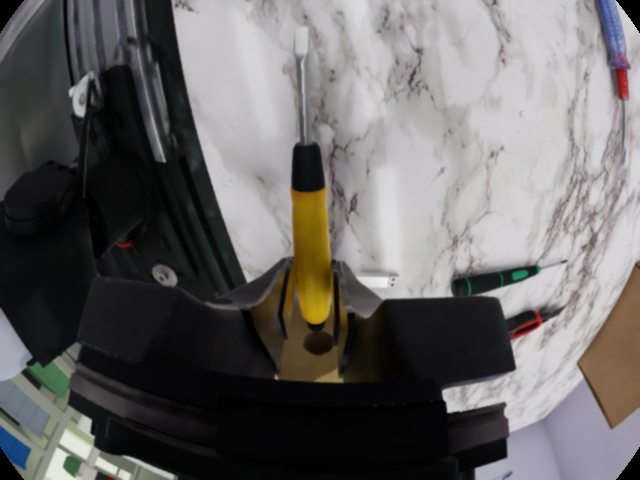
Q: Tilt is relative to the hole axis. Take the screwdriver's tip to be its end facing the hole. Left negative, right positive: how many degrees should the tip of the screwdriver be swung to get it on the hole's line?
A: 2°

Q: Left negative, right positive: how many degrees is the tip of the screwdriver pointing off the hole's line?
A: -2°

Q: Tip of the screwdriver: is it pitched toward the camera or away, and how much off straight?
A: Away, 5°
